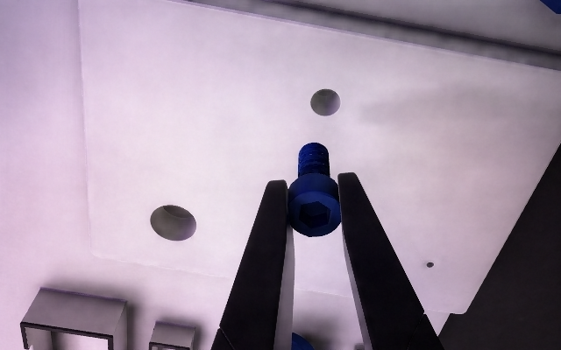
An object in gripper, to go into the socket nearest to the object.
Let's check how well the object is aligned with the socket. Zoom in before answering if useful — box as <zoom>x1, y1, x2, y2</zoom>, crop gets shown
<zoom>250, 50, 450, 250</zoom>
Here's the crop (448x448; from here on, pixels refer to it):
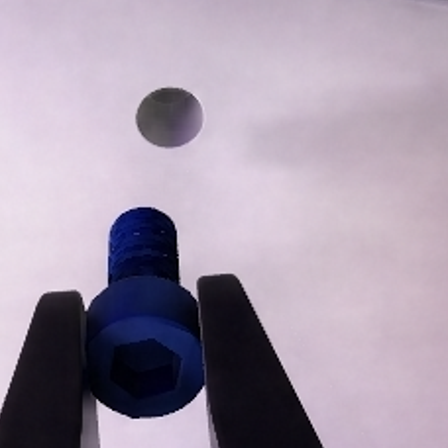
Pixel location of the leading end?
(143,234)
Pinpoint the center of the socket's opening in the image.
(170,118)
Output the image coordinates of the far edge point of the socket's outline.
(170,147)
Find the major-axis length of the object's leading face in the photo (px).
68 px
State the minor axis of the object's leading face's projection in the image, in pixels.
59 px
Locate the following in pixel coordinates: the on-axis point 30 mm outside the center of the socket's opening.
(174,235)
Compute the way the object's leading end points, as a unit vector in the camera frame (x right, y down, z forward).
[0.05, -0.51, 0.86]
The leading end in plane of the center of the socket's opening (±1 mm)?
no
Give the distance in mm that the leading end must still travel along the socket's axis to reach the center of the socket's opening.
25.8 mm
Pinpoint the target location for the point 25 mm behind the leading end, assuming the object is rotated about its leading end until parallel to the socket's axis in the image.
(142,364)
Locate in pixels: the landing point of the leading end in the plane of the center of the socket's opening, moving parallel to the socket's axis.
(143,135)
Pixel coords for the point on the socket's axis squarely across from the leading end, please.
(173,216)
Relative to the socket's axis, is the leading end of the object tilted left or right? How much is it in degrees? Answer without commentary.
left, 1°
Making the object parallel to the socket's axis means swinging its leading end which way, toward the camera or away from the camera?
toward
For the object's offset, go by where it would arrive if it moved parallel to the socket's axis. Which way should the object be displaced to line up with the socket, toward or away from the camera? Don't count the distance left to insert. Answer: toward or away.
toward
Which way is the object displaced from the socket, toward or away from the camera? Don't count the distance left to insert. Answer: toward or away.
away
